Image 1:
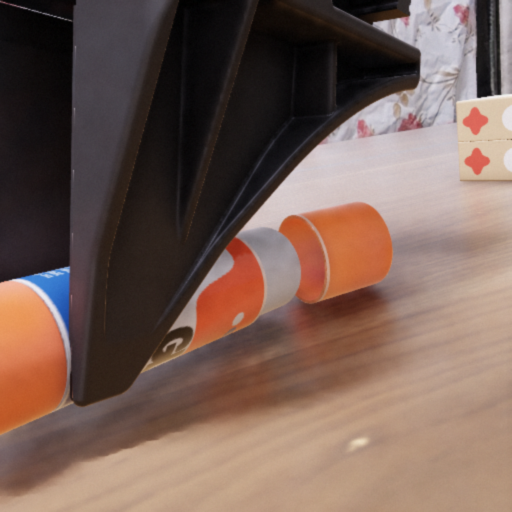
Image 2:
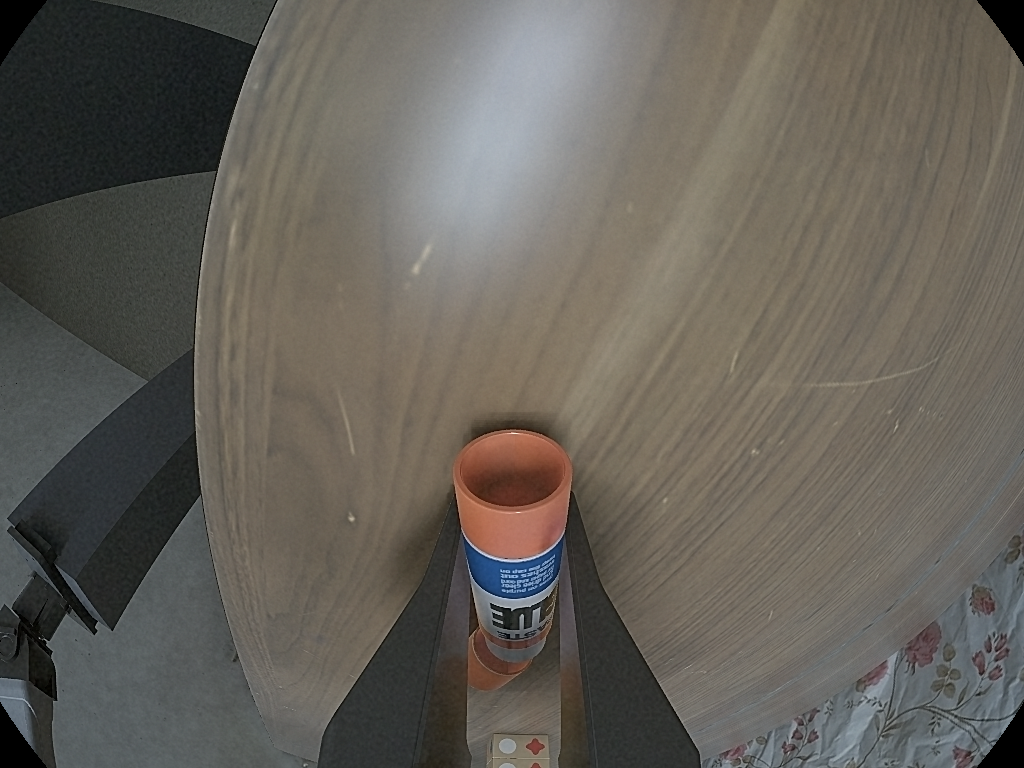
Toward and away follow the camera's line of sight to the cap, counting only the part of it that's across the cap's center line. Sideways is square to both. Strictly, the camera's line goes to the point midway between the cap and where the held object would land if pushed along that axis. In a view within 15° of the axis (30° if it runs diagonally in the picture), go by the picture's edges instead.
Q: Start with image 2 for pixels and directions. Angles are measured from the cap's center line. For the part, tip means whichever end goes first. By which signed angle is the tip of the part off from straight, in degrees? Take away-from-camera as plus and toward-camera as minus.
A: +19°
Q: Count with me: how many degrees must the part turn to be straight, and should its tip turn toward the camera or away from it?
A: 19 degrees, toward the camera.
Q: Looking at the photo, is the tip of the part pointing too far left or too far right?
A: It's pointing too far right.
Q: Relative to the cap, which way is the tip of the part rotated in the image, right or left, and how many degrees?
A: Right, 16 degrees
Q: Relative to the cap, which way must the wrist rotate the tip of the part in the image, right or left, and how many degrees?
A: Left, 16 degrees
